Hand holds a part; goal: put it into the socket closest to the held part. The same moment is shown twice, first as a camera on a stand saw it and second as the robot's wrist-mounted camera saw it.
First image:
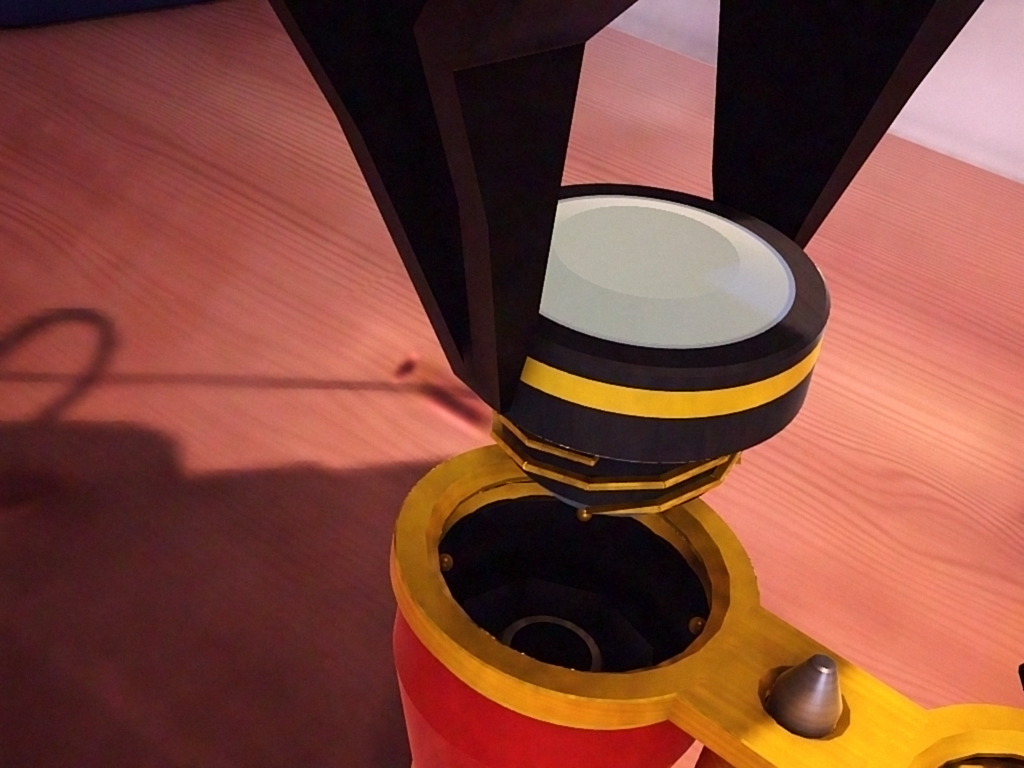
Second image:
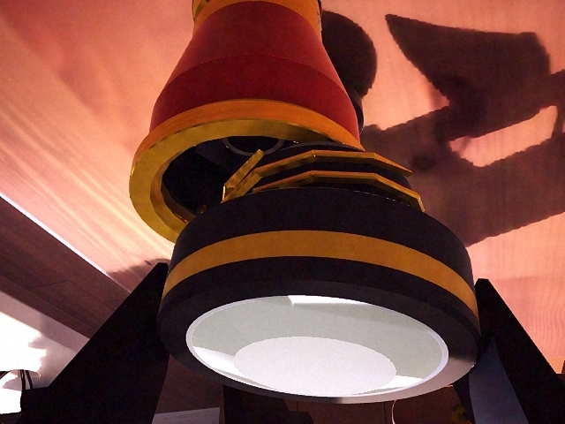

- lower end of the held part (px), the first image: (610, 458)
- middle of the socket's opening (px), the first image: (579, 554)
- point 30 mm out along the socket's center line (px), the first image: (628, 385)
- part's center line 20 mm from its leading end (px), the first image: (628, 353)
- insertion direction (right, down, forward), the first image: [-0.18, 0.82, 0.55]
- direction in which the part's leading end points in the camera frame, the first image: [-0.08, 0.81, 0.58]
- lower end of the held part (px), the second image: (323, 187)
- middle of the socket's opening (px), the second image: (252, 203)
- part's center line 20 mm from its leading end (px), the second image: (318, 274)
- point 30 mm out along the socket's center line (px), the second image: (249, 331)
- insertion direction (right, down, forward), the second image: [-0.01, -0.83, 0.56]
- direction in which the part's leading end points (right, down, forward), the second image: [0.09, -0.81, 0.58]
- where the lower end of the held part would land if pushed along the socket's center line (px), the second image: (322, 170)
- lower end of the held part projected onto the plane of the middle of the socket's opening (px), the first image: (604, 480)
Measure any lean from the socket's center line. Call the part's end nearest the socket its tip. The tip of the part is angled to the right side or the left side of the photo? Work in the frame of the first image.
It is angled to the right side.
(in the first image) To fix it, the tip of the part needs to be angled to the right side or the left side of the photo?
It needs to be angled to the left side.
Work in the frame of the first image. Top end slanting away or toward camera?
toward
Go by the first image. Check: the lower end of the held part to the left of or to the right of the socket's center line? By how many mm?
1 mm right
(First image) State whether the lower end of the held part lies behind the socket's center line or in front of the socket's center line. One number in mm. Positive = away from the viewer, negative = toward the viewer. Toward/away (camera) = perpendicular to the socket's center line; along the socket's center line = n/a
19
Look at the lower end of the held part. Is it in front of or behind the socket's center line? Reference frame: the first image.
behind
